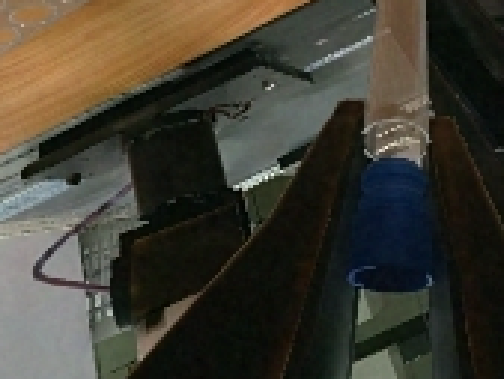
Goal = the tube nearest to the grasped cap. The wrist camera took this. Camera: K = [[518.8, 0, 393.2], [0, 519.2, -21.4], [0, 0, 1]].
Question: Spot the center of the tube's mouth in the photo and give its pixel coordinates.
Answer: (395, 143)
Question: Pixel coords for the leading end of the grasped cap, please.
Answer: (394, 170)
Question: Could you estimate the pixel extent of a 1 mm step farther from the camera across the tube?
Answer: 3.7
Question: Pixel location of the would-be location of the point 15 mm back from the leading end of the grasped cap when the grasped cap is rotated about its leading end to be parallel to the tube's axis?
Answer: (390, 260)
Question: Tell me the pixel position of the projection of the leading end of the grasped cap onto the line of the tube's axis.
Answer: (394, 162)
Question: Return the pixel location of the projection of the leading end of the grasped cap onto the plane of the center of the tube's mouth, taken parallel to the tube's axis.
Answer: (395, 151)
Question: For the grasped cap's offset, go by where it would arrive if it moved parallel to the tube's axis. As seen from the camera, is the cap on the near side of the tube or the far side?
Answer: far
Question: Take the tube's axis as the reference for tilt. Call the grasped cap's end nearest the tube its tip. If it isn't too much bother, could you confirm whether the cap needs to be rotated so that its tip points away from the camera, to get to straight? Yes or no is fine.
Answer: Yes
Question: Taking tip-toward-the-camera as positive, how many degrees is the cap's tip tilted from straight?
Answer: 9 degrees
